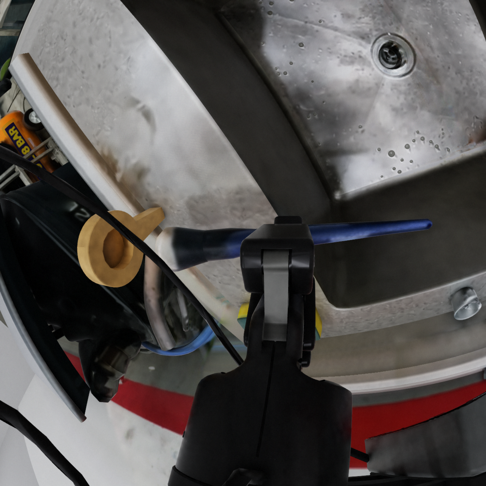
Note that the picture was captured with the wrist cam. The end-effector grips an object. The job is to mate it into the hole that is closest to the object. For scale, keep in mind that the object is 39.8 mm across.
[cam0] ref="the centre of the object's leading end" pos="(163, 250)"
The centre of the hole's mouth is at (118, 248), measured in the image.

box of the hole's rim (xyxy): [102, 227, 133, 269]
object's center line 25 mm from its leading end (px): (189, 247)
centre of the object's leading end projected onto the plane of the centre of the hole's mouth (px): (127, 248)
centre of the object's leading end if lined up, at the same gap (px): (154, 250)

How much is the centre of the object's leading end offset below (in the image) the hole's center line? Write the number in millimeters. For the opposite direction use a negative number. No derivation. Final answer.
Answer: -1

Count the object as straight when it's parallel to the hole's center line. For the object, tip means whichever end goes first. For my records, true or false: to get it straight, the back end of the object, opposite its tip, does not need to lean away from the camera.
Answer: True

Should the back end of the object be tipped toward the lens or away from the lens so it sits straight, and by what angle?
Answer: Toward the lens, 11°

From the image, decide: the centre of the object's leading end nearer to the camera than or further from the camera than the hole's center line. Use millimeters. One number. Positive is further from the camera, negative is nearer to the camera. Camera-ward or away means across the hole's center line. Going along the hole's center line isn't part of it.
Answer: 12

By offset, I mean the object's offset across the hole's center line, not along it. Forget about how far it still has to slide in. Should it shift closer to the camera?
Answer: Yes

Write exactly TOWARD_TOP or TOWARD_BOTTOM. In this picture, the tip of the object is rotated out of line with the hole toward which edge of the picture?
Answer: TOWARD_BOTTOM
